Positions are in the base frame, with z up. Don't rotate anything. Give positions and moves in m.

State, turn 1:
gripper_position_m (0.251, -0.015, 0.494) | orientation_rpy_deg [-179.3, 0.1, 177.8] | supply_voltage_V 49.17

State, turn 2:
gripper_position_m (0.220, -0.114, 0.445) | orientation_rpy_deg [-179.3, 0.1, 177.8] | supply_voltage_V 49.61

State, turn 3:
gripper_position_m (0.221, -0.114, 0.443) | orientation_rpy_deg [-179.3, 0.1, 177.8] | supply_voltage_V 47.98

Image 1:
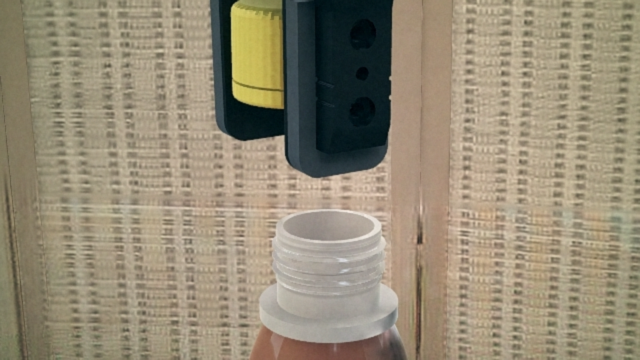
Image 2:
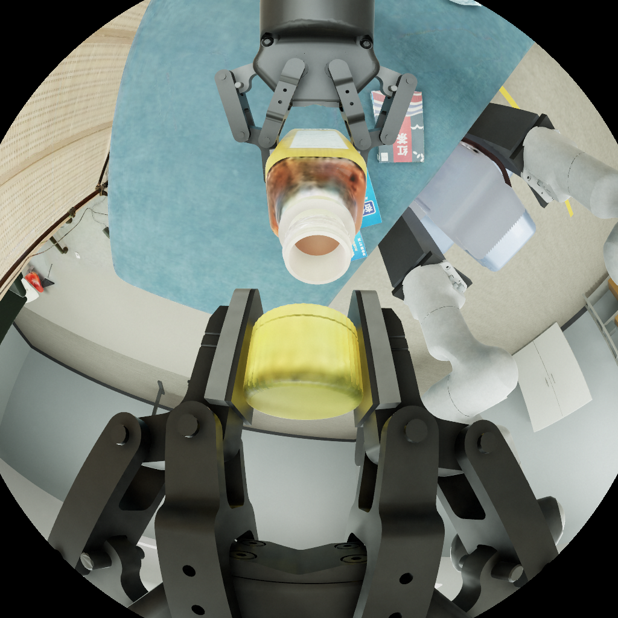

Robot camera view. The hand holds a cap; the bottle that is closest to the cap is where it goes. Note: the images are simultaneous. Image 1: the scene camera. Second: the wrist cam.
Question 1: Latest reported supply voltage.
47.98 V
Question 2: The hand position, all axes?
(0.221, -0.114, 0.443)
